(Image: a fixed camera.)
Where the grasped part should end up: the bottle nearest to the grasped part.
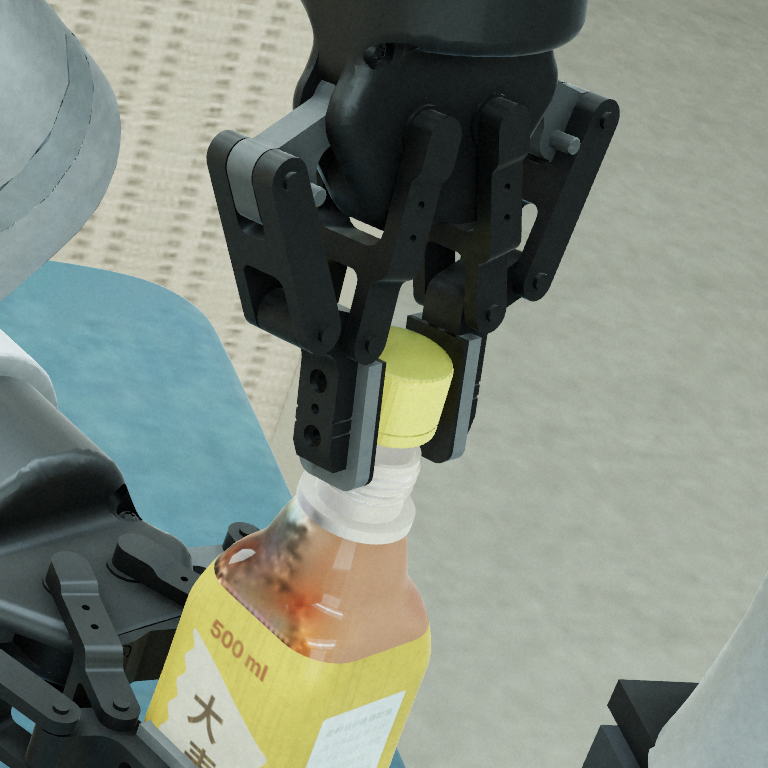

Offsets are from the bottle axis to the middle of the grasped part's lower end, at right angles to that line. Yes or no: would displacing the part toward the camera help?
Yes

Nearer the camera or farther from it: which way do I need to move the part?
Nearer the camera.

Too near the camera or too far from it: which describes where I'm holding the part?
Too far from it.

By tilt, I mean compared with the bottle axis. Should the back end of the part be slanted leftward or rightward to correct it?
It should be slanted rightward.

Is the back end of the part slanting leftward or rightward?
It slants leftward.

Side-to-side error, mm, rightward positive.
-1.7 mm

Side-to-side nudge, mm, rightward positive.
1.7 mm

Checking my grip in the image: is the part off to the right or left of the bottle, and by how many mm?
Left, 1.7 mm
